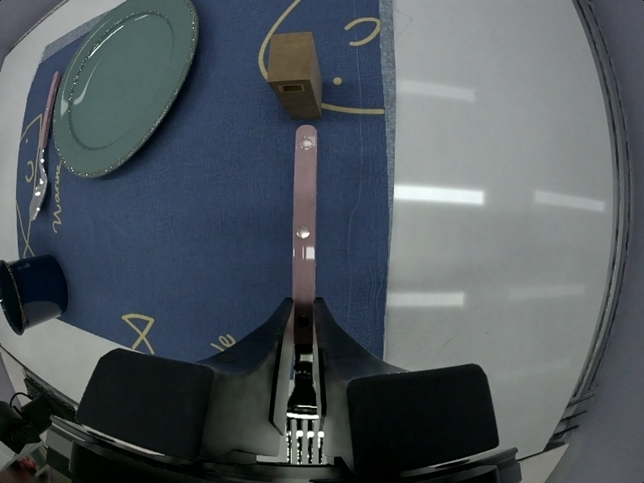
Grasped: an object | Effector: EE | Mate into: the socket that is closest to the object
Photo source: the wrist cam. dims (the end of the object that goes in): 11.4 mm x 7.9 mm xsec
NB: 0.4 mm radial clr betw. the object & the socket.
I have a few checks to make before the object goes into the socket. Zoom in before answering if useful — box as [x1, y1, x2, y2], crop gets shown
[230, 40, 380, 190]
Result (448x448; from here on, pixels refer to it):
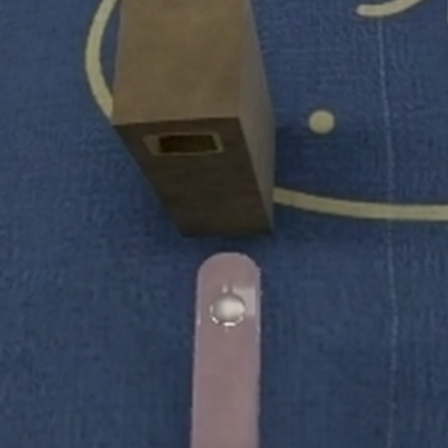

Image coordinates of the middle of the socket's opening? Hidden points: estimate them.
[183, 144]

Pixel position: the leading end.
[230, 259]

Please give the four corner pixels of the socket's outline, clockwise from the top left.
[148, 137], [211, 133], [218, 151], [158, 154]

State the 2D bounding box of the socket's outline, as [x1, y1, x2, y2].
[148, 133, 218, 154]

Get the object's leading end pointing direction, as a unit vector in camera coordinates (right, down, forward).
[0.01, -1.00, 0.01]

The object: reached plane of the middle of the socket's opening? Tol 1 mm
no

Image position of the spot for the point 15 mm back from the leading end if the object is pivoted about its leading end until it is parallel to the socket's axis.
[228, 337]

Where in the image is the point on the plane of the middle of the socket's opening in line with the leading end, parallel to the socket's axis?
[233, 138]

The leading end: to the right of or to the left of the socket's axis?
right

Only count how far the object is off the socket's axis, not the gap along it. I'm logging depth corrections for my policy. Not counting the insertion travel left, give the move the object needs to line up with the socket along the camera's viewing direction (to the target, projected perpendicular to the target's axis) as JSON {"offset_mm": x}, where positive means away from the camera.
{"offset_mm": 3.2}

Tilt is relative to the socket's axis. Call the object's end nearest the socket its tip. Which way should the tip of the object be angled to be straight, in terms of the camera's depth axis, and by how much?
Toward the camera, 7°

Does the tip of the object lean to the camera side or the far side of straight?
It leans to the far side, by 7°.

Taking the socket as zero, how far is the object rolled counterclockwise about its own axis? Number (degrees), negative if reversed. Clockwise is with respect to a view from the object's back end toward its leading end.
-5

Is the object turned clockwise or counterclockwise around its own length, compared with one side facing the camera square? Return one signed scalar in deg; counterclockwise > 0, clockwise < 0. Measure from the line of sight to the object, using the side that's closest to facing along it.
3
